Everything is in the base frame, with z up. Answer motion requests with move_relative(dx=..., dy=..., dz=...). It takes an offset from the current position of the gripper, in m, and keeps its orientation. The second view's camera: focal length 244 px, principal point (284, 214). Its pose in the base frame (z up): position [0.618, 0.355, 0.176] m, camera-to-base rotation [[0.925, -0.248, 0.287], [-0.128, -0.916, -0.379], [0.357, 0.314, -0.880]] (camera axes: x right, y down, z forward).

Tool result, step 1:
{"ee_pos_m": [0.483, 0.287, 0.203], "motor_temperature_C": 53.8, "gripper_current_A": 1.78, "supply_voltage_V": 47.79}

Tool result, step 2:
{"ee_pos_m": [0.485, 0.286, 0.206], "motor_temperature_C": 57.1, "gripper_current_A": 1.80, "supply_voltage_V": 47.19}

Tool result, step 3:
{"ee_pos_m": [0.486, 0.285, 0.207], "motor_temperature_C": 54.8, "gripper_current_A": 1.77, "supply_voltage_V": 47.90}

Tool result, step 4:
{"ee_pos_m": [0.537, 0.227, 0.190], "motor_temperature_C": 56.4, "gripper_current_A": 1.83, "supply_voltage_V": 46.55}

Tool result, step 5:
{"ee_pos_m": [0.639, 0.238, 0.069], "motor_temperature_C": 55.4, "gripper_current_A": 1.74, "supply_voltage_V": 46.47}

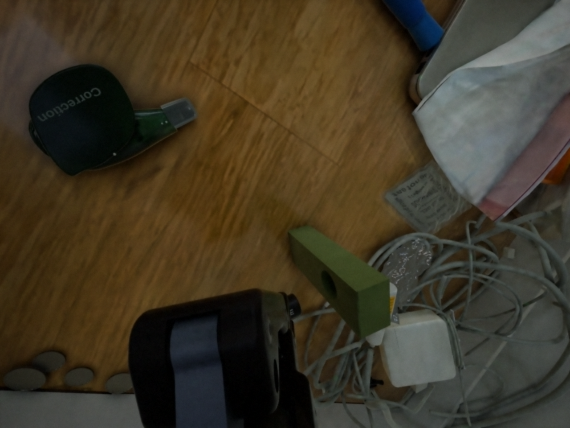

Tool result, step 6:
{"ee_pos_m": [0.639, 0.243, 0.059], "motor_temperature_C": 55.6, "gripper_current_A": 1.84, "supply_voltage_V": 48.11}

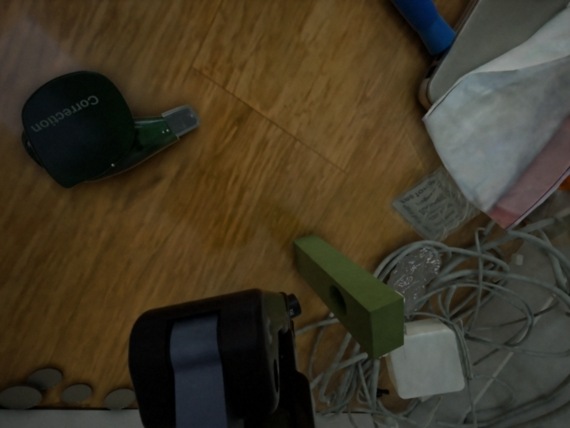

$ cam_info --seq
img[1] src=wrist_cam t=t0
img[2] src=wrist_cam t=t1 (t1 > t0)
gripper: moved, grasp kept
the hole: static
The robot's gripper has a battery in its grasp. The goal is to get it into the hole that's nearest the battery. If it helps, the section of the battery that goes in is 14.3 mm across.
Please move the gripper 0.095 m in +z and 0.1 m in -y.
move_relative(dx=0.000, dy=-0.100, dz=0.095)
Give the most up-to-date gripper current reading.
1.84 A
